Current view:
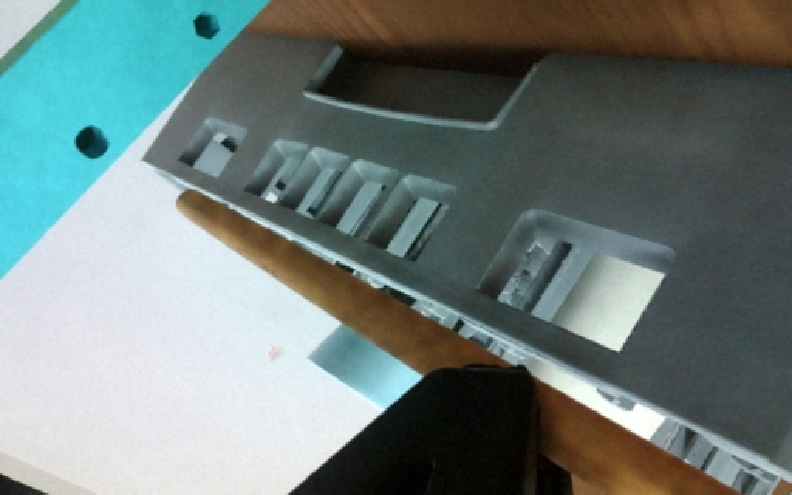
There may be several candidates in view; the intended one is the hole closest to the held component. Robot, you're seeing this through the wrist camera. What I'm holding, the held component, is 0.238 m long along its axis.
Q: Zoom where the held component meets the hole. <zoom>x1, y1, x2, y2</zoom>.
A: <zoom>70, 40, 290, 260</zoom>
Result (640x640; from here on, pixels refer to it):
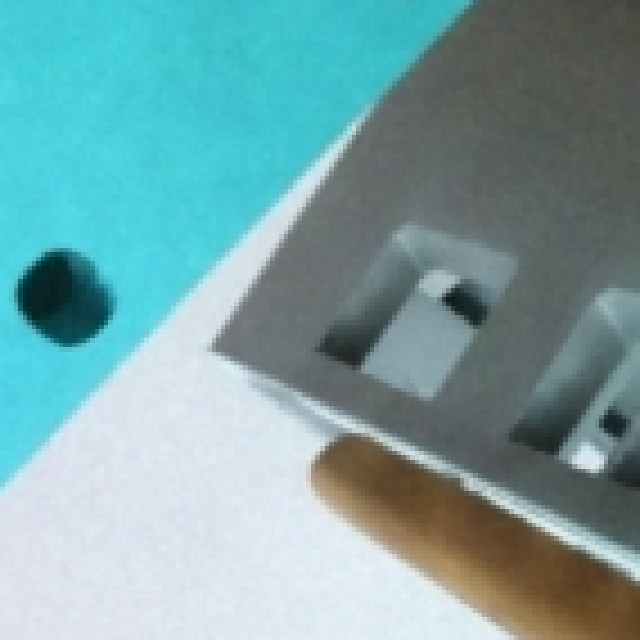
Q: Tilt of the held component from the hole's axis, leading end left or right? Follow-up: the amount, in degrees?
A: 1° right
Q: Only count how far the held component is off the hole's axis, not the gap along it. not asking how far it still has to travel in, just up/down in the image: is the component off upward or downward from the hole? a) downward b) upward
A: a
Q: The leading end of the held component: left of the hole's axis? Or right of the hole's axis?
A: Right
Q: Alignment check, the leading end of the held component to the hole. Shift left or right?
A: Left
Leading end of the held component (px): (350, 474)
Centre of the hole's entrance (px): (66, 298)
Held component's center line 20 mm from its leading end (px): (433, 525)
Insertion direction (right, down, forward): [-0.52, -0.21, 0.82]
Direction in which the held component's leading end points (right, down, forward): [-0.51, -0.23, 0.83]
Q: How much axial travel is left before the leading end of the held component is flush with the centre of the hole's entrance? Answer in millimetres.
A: Hard to tell from nearly end-on: roughly 82 to 112 mm. A side view would help.
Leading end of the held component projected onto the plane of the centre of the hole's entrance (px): (89, 337)
